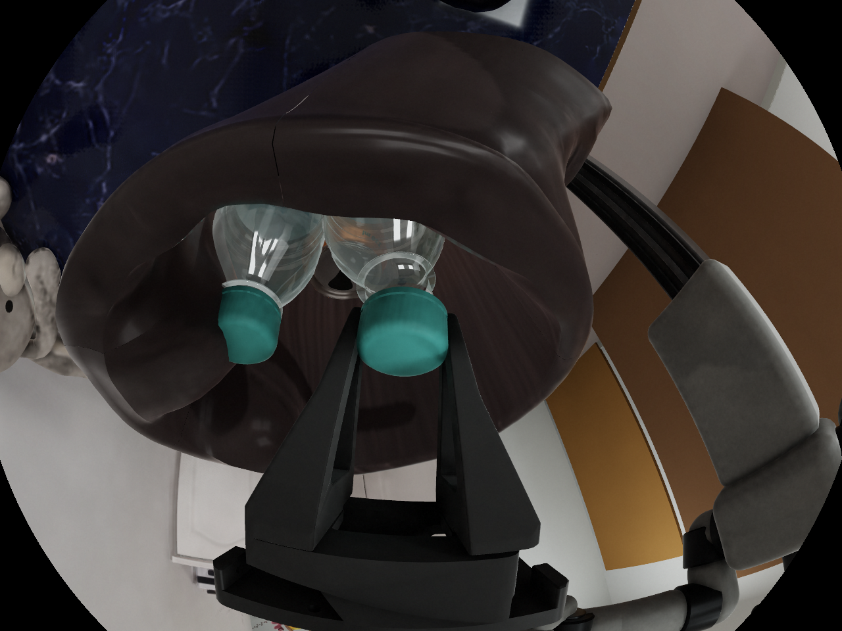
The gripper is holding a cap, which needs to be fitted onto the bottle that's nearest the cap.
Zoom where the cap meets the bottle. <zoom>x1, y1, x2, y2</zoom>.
<zoom>340, 220, 510, 390</zoom>
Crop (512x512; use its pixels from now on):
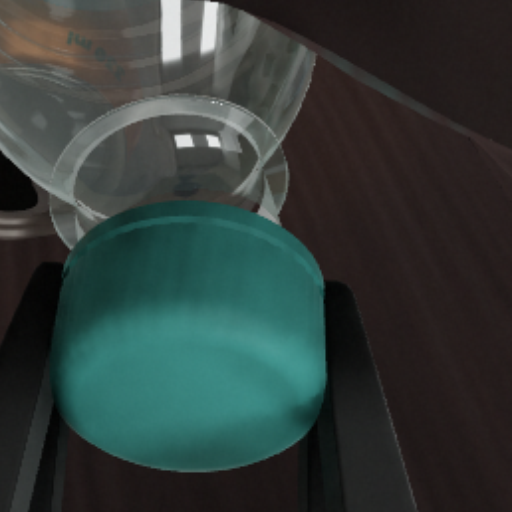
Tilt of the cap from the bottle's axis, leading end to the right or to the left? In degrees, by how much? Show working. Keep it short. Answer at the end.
Leading end at (192, 293)
10 mm back along its center line: (188, 361)
If it were straight, that would be at (206, 360)
The difference has a component of 18.0 px to the left
At about 8.88 px/mm, that's 18.0 / 8.88 = 2.0 mm
Its rear end leans asin(2.0 / 10) = 12° that way, so its leading end points to the right
Answer: 12 degrees right
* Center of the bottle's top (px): (170, 198)
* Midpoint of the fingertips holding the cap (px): (193, 288)
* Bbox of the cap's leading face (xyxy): [62, 198, 324, 370]
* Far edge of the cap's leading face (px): (208, 370)
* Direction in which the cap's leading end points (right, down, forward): [0.01, -0.76, 0.65]
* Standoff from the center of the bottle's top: 17.1 mm
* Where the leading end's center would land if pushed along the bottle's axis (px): (172, 196)
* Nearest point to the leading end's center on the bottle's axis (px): (191, 296)
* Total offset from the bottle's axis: 0.4 mm
